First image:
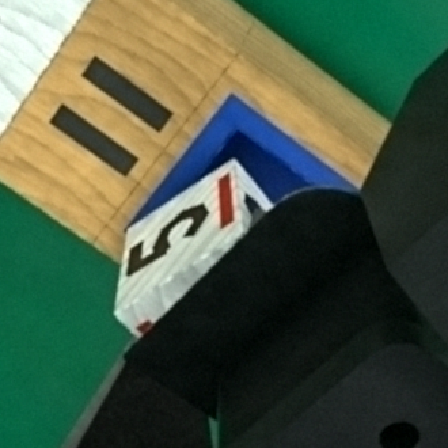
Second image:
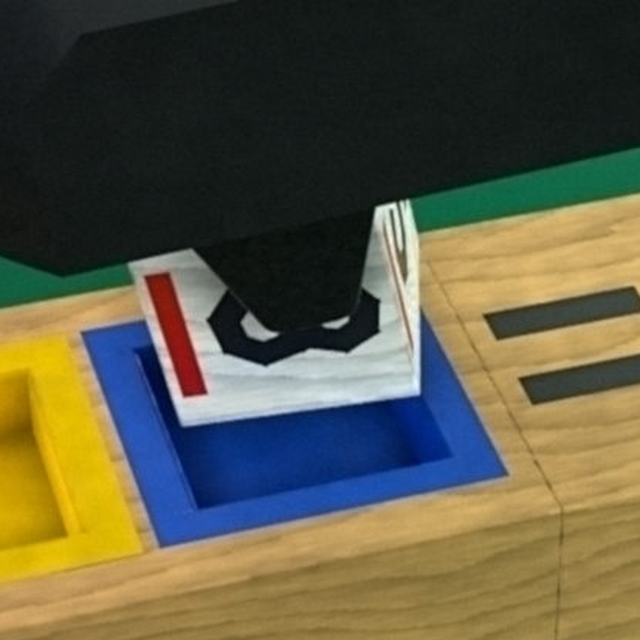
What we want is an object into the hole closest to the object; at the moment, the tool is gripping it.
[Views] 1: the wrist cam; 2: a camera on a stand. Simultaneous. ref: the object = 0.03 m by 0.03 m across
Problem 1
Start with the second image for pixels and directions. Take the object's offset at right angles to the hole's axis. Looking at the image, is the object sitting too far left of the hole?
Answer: No

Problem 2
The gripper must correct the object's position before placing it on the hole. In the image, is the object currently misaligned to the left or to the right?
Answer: To the right

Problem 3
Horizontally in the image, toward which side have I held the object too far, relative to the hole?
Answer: The right.

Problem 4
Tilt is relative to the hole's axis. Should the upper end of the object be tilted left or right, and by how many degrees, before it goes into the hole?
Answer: Right, 10.5 degrees

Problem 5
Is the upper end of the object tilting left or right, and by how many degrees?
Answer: Left, 10.5 degrees

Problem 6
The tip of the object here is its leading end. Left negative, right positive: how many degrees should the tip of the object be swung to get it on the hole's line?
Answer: -10.5°

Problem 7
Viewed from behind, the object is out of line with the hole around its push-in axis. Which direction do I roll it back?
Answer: Counterclockwise

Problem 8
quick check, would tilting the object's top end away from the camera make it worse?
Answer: no

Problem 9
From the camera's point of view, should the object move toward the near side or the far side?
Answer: Toward the near side.

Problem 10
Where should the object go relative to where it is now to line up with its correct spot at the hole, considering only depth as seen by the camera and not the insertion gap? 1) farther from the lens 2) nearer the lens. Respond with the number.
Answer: 2

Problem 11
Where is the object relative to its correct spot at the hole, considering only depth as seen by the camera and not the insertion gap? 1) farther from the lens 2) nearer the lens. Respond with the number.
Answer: 1
